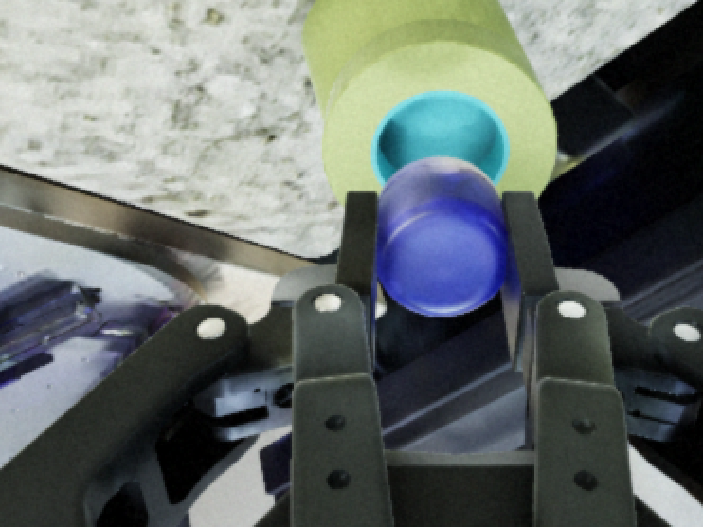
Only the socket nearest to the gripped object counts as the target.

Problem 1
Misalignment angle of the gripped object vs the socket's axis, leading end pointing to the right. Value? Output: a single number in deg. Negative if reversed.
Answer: 0.3

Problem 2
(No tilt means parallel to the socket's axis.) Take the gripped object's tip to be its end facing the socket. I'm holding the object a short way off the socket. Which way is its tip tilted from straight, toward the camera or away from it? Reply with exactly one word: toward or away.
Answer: away

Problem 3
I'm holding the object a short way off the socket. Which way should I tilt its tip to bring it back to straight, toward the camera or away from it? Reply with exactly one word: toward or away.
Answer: toward

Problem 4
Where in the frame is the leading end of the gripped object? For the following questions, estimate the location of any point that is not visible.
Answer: (438, 214)

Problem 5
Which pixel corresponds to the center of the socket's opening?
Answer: (440, 154)

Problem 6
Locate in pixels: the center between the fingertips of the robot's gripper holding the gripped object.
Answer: (440, 226)

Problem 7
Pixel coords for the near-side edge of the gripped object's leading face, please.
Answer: (431, 156)

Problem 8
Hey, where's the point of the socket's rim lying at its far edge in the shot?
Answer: (446, 207)

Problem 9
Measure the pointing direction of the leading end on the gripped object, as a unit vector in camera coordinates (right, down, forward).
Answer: [-0.03, -0.44, 0.90]

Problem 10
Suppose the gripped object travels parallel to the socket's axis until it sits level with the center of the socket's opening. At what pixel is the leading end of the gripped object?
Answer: (431, 155)
